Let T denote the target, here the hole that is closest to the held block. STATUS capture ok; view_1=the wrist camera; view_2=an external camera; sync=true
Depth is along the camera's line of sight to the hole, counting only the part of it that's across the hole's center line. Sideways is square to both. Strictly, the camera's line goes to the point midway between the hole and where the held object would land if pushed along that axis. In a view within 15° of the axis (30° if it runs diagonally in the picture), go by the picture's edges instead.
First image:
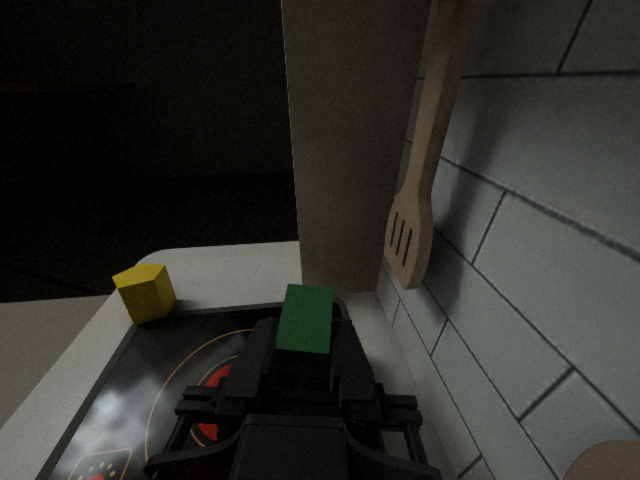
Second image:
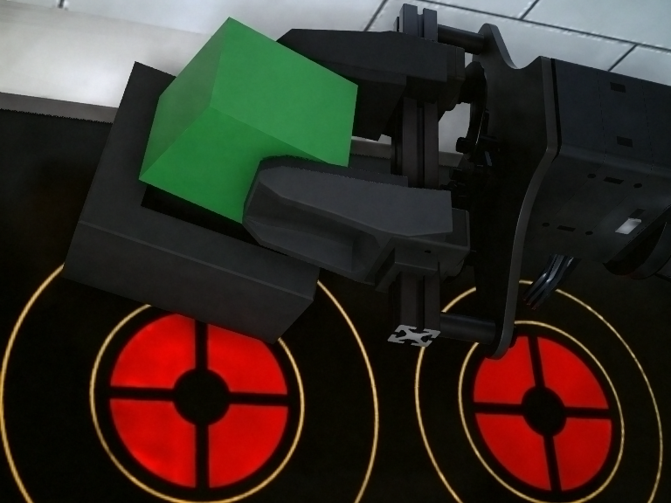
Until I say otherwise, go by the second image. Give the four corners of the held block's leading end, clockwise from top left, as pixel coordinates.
(159, 96), (279, 153), (265, 234), (138, 179)

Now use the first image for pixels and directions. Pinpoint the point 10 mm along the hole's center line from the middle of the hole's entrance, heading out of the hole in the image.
(305, 347)

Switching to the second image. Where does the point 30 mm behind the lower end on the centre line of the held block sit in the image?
(270, 112)

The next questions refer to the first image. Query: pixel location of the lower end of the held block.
(308, 344)

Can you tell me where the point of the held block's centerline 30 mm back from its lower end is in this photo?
(306, 322)

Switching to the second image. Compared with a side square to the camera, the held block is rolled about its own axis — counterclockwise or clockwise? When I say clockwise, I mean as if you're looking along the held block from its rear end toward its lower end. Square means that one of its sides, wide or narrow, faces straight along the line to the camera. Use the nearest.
counterclockwise

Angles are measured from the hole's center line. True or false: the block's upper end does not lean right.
false

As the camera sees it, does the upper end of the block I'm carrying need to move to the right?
No

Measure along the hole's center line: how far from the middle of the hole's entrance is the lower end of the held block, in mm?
5 mm

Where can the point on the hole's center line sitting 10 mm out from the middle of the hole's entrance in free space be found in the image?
(238, 166)

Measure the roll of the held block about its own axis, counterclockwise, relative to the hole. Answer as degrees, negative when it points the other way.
3

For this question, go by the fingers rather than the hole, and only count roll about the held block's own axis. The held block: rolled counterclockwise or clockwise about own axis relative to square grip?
clockwise

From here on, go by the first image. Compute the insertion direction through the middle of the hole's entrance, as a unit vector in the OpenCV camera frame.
[0.00, 0.84, 0.54]

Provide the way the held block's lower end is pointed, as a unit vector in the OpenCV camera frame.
[-0.01, 0.70, 0.71]

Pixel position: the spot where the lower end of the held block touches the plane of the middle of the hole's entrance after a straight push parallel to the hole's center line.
(308, 348)

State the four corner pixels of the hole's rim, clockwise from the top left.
(289, 327), (332, 332), (325, 395), (272, 387)

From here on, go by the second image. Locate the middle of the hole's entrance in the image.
(228, 184)

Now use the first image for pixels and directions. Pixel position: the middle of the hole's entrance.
(305, 357)

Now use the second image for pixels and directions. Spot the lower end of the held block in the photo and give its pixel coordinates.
(212, 165)

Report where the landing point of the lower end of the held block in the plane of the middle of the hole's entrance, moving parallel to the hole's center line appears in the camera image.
(208, 174)

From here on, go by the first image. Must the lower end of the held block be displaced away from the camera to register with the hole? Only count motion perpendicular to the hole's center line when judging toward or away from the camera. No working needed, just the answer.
no

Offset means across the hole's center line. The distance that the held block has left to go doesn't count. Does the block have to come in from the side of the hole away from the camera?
Yes
